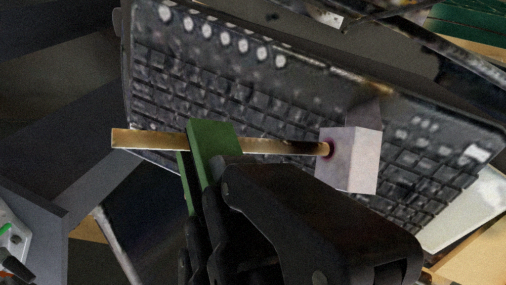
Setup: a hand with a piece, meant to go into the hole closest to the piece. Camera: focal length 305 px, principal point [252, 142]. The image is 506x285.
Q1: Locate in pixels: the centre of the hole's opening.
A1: [327, 149]
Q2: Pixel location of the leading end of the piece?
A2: [325, 149]
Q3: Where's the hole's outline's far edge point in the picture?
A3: [321, 148]
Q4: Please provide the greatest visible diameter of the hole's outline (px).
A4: 20
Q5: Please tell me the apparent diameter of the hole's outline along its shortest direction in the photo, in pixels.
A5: 13
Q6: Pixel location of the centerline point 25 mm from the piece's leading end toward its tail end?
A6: [293, 147]
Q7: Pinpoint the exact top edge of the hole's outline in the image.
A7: [329, 139]
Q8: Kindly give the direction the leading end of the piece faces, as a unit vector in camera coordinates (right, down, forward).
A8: [0.87, 0.05, 0.48]
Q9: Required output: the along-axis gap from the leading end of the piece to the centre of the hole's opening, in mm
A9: 4.1
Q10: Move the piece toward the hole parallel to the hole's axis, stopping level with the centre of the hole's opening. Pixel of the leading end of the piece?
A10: [330, 150]
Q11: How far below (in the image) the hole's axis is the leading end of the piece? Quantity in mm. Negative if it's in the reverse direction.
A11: 0.2
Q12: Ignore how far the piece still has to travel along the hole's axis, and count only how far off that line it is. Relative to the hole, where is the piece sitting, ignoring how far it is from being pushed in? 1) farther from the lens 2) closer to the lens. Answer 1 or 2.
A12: 2
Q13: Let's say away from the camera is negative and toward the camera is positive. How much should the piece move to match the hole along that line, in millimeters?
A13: -2.9 mm
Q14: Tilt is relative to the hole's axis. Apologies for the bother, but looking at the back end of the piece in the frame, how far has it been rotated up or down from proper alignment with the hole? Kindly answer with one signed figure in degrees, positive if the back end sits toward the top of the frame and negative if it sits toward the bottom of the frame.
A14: -5°
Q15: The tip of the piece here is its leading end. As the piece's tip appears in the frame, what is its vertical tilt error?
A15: Tip tilted up
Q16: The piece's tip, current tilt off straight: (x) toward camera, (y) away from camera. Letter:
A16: y
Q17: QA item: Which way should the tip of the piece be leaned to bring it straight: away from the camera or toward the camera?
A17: The tip should be leaned 5° toward the camera.
